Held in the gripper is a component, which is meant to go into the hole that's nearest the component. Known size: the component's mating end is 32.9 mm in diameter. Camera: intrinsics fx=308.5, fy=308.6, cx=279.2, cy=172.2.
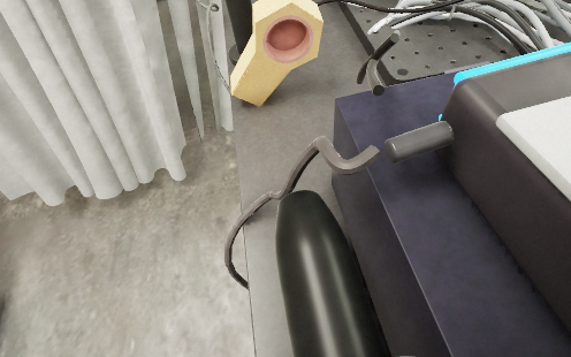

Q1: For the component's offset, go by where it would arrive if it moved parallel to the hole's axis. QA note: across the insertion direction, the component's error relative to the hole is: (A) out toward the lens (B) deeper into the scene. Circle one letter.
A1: B
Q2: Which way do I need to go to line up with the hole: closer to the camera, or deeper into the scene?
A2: Closer to the camera.
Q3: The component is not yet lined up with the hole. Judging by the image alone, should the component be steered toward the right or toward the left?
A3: Toward the right
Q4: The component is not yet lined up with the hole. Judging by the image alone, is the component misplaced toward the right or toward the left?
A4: Toward the left
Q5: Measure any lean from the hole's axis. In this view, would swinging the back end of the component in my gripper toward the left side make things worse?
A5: No
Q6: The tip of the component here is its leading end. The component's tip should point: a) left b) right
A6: b
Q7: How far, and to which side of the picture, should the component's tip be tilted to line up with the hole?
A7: 4° to the right
